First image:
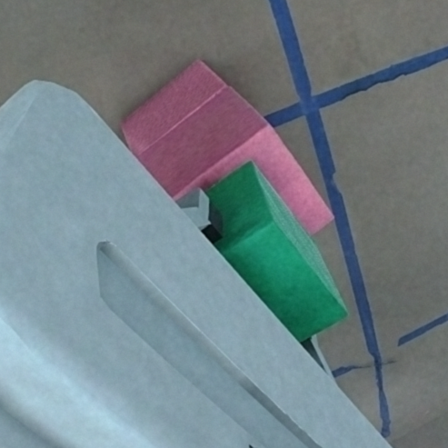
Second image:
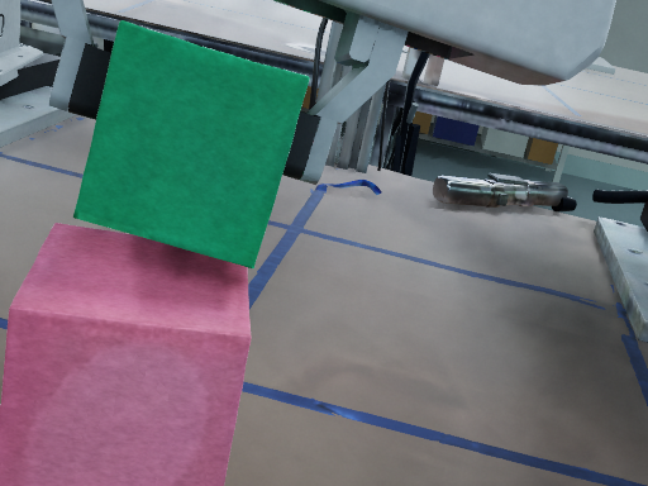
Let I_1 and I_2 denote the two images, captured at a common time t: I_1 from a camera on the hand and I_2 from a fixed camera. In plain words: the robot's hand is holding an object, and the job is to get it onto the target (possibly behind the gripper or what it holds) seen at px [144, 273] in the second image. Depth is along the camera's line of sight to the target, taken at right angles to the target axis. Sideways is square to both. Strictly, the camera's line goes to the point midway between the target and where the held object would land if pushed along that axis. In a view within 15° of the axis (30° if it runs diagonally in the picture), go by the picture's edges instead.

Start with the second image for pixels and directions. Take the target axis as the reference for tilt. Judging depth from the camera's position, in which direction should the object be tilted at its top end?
Toward the camera's position
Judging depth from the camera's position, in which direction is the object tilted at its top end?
Away from the camera's position
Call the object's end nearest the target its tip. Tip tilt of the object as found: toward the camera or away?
As found, the tip is tilted 7° toward the camera.
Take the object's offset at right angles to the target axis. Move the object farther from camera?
No
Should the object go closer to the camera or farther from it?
Closer
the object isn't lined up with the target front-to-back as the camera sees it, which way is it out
back, away from the camera
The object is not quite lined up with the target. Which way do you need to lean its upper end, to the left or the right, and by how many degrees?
To the left, 8°
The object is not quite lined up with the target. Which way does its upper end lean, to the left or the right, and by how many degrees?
To the right, 8°
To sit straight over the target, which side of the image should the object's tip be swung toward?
Right
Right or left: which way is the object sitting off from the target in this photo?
right
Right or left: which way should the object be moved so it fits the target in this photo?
left
